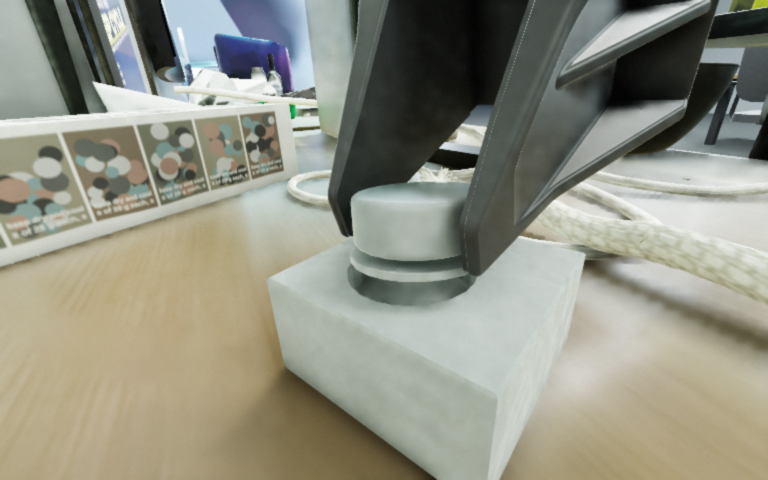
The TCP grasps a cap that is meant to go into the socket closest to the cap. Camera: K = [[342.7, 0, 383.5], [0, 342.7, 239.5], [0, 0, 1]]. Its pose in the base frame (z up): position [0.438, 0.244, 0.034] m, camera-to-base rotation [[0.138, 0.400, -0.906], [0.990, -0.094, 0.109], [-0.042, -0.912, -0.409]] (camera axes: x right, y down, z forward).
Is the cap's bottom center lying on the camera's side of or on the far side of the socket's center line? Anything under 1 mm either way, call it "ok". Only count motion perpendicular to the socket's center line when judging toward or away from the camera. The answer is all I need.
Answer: Camera's side
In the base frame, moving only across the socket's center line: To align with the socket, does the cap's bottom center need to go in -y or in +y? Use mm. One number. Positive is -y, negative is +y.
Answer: 0.7
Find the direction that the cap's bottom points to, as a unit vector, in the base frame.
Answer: [0.13, -0.01, -0.99]
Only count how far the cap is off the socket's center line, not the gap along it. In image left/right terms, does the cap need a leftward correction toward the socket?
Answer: Yes
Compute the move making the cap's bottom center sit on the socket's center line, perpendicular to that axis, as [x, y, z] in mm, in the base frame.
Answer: [-4.8, -0.7, 0.0]
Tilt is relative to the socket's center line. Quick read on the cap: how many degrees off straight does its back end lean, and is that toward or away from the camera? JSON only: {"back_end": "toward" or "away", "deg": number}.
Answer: {"back_end": "away", "deg": 7}
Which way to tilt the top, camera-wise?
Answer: Toward the camera.
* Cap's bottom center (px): (419, 254)
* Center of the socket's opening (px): (411, 267)
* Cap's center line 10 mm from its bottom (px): (418, 209)
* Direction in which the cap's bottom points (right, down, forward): [0.05, 0.96, 0.29]
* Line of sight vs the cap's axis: 70°
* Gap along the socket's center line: 5.9 mm
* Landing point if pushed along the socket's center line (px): (419, 277)
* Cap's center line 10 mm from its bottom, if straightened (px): (419, 211)
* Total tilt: 7°
